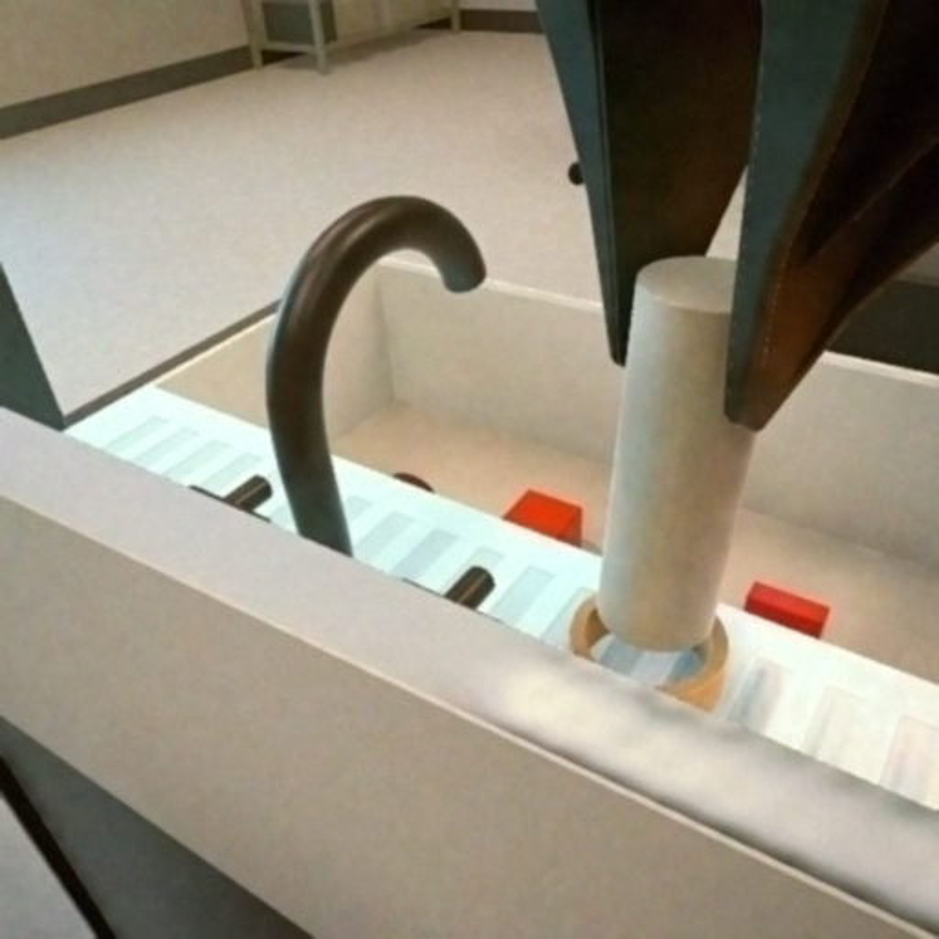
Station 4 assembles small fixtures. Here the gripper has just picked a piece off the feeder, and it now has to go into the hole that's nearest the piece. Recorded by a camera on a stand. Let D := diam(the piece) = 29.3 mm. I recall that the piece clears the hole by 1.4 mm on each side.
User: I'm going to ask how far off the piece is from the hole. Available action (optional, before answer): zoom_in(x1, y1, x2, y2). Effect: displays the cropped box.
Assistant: zoom_in(350, 270, 910, 830)
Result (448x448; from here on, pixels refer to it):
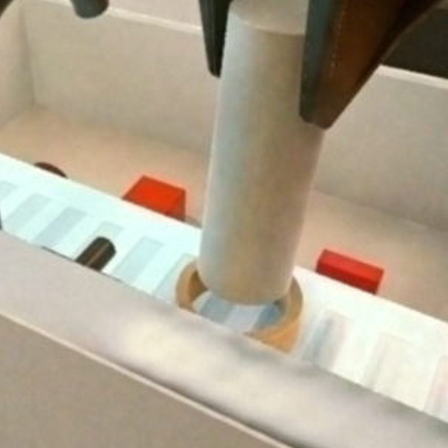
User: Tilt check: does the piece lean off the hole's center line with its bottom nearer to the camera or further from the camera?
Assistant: Nearer
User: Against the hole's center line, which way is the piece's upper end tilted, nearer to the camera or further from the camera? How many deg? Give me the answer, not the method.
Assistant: Further, 2.8 deg
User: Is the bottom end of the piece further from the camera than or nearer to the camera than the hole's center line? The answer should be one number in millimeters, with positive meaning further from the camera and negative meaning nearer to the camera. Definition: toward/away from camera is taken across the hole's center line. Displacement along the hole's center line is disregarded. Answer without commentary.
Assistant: 1.5
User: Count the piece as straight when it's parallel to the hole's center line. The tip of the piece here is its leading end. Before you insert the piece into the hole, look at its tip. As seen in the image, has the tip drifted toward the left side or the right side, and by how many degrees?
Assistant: The left side, 3.2 degrees
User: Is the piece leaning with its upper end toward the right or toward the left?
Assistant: Its upper end is leaning toward the right.
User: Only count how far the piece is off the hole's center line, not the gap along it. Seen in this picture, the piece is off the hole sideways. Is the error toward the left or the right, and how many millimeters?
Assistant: Toward the right, 1.1 mm
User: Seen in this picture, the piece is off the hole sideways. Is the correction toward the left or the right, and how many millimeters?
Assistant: Toward the left, 1.1 mm
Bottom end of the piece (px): (243, 272)
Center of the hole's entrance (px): (238, 291)
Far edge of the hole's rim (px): (241, 256)
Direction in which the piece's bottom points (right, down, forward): [-0.01, 0.83, 0.56]
